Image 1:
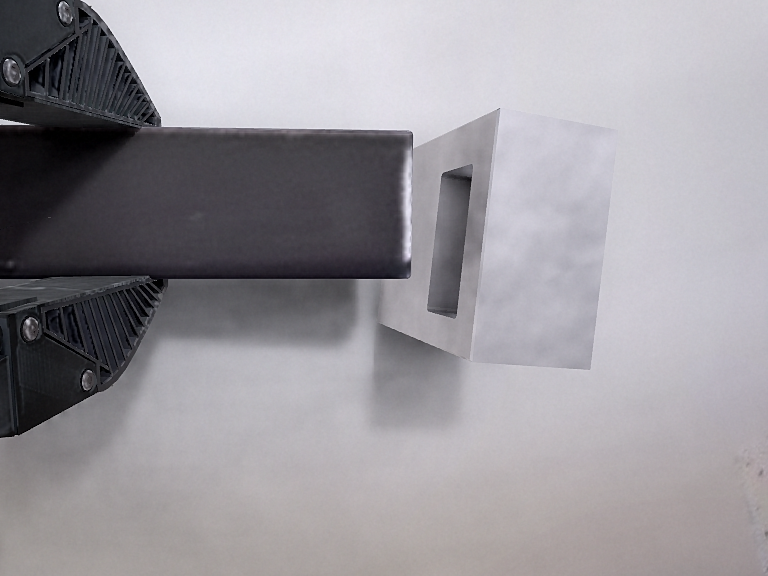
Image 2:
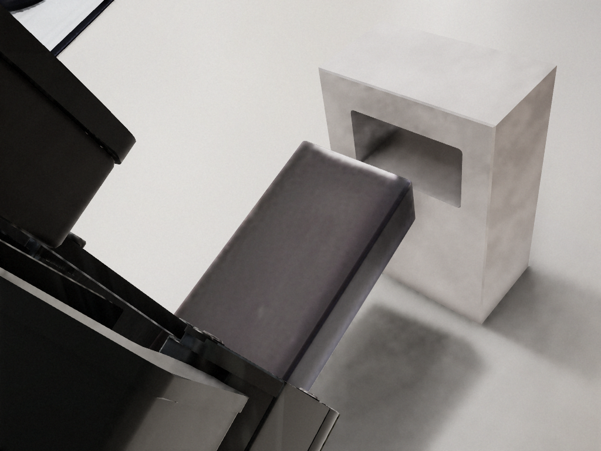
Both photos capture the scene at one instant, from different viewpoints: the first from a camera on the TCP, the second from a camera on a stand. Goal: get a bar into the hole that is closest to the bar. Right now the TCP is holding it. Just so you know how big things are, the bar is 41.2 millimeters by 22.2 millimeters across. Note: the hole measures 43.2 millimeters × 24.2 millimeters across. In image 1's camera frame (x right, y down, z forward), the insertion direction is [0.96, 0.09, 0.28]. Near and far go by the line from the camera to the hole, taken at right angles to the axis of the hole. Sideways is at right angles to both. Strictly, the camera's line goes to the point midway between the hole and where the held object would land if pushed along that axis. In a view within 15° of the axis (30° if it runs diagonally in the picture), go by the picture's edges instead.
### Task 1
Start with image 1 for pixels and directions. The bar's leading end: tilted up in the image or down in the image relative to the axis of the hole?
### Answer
up

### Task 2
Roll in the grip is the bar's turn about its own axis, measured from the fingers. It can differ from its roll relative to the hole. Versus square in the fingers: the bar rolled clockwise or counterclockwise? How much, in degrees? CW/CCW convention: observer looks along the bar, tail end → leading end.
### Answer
clockwise, 1°

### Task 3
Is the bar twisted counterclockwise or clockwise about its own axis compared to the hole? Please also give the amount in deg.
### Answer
clockwise, 6°

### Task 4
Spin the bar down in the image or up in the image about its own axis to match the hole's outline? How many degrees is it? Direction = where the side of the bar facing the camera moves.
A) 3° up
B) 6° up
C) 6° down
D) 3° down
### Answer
B

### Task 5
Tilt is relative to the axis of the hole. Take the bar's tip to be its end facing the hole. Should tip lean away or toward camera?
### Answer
away

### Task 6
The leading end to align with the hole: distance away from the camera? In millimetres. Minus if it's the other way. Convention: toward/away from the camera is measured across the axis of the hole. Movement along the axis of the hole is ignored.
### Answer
-5

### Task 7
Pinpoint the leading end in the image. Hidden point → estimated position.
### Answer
(408, 205)

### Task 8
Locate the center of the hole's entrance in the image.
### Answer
(448, 242)

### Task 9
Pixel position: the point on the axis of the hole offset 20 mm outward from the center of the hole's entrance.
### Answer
(383, 234)

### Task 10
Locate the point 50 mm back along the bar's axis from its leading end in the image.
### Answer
(236, 203)

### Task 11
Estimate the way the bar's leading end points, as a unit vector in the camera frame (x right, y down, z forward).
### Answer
[1.00, 0.00, 0.06]

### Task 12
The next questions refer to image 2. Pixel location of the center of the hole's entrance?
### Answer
(404, 158)

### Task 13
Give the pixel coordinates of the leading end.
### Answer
(360, 178)

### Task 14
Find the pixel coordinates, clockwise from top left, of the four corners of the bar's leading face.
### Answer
(303, 137), (413, 179), (417, 218), (315, 177)

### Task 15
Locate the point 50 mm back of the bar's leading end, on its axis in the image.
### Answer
(278, 298)

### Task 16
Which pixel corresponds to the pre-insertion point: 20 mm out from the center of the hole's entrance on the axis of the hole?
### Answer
(367, 192)

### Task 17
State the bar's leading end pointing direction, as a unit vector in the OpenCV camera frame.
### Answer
[0.54, -0.76, 0.36]

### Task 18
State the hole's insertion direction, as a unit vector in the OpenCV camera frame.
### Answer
[0.67, -0.59, 0.46]

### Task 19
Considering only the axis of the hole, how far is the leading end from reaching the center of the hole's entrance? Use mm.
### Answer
12 mm

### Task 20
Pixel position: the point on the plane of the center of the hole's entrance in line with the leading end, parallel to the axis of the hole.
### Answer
(382, 158)

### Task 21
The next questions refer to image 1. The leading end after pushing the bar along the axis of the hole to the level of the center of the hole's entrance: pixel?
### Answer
(446, 210)

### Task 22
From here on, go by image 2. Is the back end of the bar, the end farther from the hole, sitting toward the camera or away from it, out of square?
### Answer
Away from it

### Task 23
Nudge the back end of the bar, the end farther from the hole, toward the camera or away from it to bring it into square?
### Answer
Toward the camera

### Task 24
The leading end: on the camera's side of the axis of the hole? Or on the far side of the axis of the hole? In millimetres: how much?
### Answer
far side, 9 mm
